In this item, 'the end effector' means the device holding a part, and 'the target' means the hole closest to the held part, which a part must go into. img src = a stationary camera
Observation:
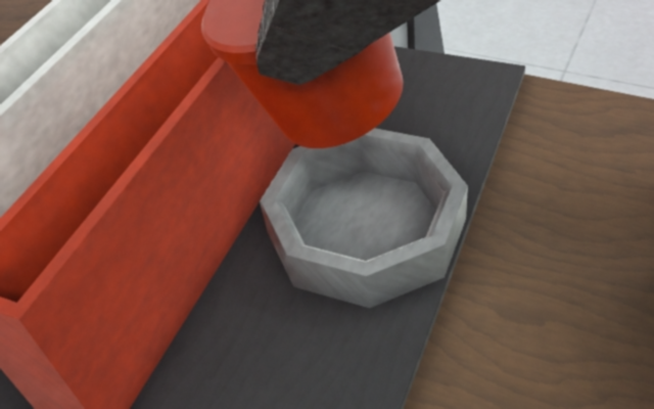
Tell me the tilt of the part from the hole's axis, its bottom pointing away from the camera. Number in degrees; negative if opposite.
0.0
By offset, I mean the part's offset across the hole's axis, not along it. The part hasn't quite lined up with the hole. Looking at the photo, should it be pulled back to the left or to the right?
It should be pulled back to the right.
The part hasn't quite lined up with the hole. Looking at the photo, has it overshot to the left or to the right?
It has overshot to the left.
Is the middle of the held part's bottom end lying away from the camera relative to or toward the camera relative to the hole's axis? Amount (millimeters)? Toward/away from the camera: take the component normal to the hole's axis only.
Toward, 0.5 mm
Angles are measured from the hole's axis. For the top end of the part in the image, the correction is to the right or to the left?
right
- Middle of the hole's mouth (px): x=362, y=193
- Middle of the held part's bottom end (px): x=341, y=100
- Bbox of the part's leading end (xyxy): [281, 56, 403, 149]
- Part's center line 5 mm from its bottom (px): x=333, y=86
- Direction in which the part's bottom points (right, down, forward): [0.38, 0.62, 0.68]
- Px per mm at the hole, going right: 3.6
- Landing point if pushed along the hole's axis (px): x=351, y=195
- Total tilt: 16.7°
